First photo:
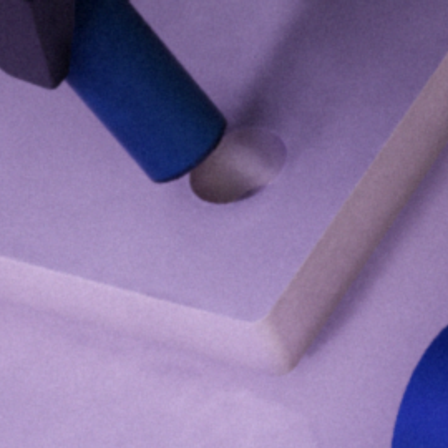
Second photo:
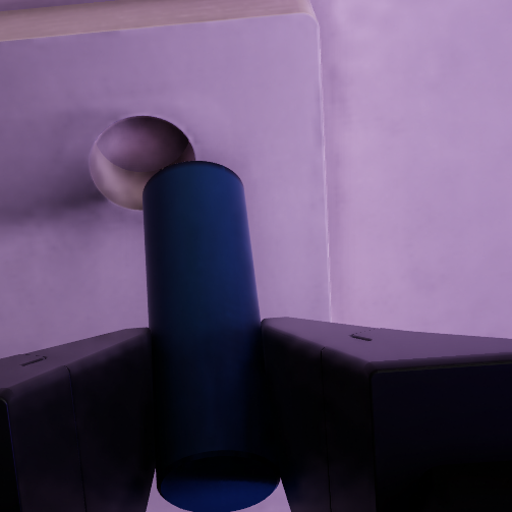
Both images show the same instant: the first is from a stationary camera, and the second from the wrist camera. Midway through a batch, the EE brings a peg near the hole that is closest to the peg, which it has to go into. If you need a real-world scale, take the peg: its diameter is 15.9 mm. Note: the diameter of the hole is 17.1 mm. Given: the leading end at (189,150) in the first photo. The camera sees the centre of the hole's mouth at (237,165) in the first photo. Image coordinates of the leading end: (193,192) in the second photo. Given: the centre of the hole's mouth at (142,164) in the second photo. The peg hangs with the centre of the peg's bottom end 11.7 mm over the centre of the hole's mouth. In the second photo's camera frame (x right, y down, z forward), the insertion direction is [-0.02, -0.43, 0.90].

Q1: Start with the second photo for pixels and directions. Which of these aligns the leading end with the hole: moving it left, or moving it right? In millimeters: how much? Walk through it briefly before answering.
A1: Leading end at (193,192), hole at (142,164)
Gap along the axis ≈ 11.7 mm
Pushed straight in, it lands at (190,158)
Its miss has a component of 48.0 px right
Scale that way ≈ 6.1 px/mm
Offset = 48.0 / 6.1 = 7.9 mm
=> 7.9 mm left
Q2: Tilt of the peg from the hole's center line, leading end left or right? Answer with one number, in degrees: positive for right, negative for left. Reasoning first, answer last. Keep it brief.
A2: Leading end at (193,192)
30 mm back along its center line: (207,356)
If it were straight, that would be at (202,300)
The difference has a component of 3.4 px right
At about 7.35 px/mm, that's 3.4 / 7.35 = 0.5 mm
Its back end leans asin(0.5 / 30) = 1° that way, so its leading end points left
=> -1
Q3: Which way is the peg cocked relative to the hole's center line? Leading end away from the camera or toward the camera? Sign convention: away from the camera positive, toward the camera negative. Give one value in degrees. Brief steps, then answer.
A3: Leading end at (193,192)
30 mm back along its center line: (207,356)
If it were straight, that would be at (202,300)
The difference has a component of 63.6 px away from the camera
At about 6.12 px/mm, that's 63.6 / 6.12 = 10.4 mm
Its back end leans asin(10.4 / 30) = 20° that way, so its leading end points toward the camera
=> -20
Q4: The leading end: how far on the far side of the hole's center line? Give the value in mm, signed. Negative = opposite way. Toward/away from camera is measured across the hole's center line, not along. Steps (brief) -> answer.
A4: The second photo: leading end at (193,192), hole at (142,164)
The first photo: leading end at (189,150), hole at (237,165)
Let g be the gap along the axis, d the offset away from the second photo's camera, and s the offset to the right in the second photo
s ≈ 7.9 mm
In the second photo it looks 4.5 mm out along the axis: 0.46 g + 0.89 d - 0.04 s = 4.5
In the first photo it looks 5.6 mm out along the axis: 0.76 g + 0.52 d - 0.38 s = 5.6
Solving: g = 11.8 mm, d = -0.7 mm
=> -0.7
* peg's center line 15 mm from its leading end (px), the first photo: (133,84)
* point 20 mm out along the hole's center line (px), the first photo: (196,80)
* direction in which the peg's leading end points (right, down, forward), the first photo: [0.63, 0.65, 0.43]
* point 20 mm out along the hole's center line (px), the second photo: (143,225)
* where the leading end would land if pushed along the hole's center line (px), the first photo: (214,198)
